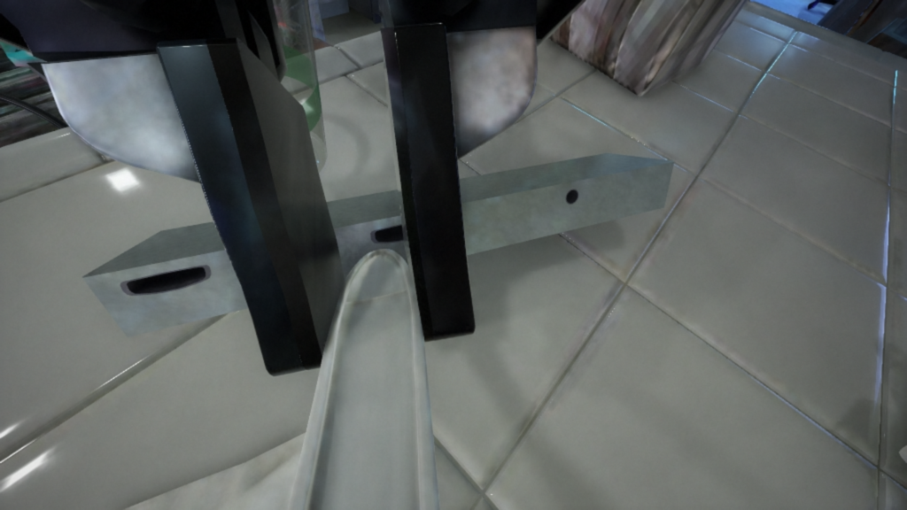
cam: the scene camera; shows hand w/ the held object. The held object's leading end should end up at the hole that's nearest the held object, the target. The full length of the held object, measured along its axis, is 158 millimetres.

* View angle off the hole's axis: 21°
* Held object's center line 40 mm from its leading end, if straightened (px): (410, 378)
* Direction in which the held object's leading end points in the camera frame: [-0.21, -0.34, 0.92]
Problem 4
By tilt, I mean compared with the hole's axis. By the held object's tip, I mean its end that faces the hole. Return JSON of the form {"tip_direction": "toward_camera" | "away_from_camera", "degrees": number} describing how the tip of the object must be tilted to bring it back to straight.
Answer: {"tip_direction": "toward_camera", "degrees": 5}
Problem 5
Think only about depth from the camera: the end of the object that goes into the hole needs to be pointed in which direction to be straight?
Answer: Toward the camera
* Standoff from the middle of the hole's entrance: 8.8 mm
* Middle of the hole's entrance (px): (403, 232)
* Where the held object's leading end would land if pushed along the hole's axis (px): (376, 240)
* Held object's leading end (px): (379, 252)
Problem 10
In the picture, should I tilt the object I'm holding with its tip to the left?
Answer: Yes
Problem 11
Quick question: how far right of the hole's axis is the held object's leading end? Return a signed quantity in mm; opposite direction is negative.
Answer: -7.4
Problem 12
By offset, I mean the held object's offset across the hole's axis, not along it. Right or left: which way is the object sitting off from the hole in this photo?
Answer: left
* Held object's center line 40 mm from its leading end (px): (371, 368)
